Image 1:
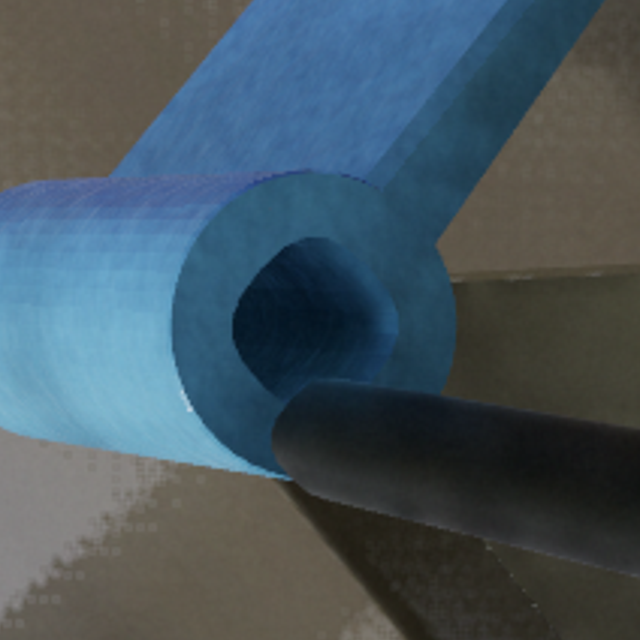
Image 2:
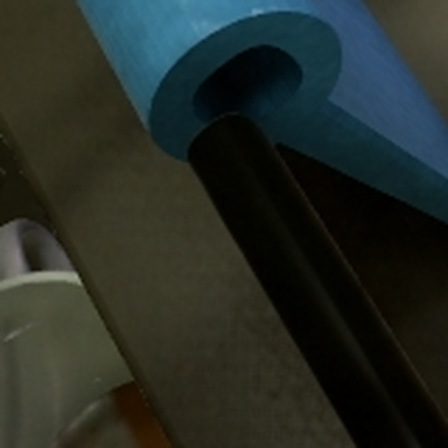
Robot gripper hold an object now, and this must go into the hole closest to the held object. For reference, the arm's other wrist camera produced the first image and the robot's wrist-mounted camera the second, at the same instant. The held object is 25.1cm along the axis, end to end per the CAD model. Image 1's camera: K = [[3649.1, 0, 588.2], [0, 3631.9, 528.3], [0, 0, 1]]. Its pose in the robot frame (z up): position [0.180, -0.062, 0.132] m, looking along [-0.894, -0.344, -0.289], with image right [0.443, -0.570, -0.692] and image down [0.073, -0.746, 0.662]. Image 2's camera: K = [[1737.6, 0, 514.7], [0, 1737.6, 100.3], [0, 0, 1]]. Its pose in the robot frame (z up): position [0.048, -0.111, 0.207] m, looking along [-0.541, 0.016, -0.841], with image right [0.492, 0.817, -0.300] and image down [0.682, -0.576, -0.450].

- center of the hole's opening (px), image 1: (316, 326)
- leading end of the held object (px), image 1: (322, 436)
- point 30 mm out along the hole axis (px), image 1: (488, 337)
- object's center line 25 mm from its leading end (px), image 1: (446, 462)
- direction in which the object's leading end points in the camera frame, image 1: [-0.39, -0.09, 0.92]
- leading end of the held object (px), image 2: (221, 137)
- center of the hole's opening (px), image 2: (248, 90)
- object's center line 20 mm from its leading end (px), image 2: (305, 275)
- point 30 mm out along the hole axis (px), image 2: (372, 297)
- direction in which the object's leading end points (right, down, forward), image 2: [-0.50, -0.64, 0.59]
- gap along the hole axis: 8.7 mm
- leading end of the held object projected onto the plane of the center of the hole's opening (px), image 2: (187, 80)
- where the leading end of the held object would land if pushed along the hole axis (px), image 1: (277, 430)

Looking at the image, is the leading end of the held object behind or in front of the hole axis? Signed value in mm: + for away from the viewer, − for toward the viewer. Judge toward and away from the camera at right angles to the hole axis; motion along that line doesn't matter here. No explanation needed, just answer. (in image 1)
-2.3

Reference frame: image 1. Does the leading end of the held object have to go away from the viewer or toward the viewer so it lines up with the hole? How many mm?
2.3 mm away

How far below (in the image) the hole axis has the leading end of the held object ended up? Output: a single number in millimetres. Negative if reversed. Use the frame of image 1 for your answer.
7.9

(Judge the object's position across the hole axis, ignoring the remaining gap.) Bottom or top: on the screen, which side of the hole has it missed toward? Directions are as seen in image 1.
bottom

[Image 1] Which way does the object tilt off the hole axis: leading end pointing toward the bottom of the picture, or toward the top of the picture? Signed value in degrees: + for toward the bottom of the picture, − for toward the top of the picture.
-1

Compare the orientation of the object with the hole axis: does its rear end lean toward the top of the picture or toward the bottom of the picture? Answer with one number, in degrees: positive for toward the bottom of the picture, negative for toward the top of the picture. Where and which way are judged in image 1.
1

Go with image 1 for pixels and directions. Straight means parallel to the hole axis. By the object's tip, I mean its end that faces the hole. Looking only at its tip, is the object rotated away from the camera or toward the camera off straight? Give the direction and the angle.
Away from the camera, 3°

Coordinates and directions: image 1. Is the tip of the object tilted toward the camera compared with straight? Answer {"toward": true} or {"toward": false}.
{"toward": false}

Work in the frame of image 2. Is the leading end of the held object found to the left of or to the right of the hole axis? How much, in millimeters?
4.9 mm left
